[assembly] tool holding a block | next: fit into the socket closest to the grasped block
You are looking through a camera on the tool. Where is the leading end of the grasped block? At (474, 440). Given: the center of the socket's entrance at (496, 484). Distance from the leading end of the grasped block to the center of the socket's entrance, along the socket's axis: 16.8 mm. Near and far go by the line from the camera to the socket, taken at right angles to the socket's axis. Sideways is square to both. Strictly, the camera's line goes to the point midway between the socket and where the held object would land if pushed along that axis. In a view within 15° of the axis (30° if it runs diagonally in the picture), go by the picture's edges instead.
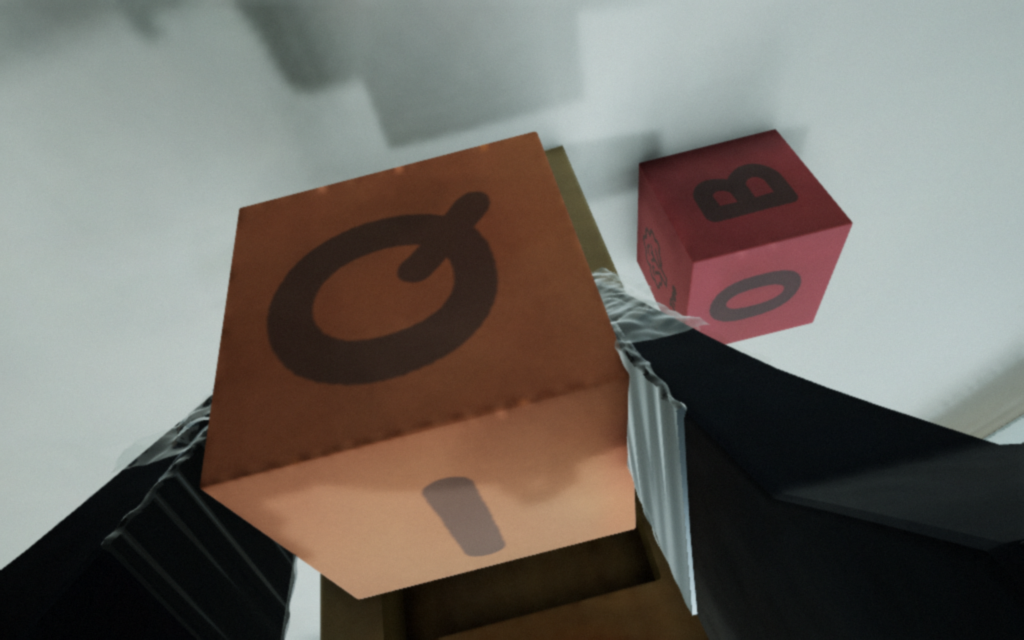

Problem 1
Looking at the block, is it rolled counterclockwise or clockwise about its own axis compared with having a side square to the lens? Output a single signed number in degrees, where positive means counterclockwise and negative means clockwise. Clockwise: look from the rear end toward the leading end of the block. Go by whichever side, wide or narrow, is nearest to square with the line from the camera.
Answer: -13
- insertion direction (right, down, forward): [0.18, 0.60, 0.78]
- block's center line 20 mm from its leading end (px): (450, 387)
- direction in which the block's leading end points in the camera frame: [0.17, 0.61, 0.77]
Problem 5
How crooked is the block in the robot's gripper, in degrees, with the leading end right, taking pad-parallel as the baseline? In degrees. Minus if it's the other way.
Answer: 0
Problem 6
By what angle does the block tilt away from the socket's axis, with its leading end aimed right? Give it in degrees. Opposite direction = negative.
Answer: -1
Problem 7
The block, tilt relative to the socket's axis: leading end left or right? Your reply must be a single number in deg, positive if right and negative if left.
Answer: -1
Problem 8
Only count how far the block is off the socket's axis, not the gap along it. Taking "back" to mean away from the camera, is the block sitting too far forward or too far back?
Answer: too far back
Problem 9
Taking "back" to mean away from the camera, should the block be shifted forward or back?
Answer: forward
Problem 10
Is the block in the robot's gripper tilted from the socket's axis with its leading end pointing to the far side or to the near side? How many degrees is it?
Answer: 0°
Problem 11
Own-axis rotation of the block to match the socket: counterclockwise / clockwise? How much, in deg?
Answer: 0°
